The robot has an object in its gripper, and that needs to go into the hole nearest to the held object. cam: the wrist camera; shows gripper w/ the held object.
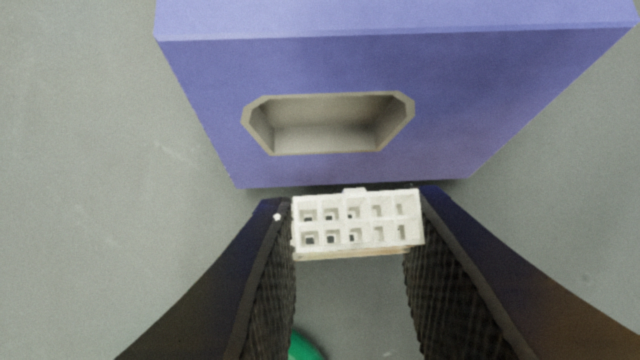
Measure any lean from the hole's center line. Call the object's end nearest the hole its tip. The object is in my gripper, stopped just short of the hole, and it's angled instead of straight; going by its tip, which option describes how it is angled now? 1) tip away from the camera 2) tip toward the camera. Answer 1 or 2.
2
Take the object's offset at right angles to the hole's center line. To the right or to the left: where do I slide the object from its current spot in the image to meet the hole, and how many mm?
To the left, 3.2 mm
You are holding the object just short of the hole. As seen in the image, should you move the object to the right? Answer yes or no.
No
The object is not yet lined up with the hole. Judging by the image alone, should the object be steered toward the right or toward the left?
Toward the left
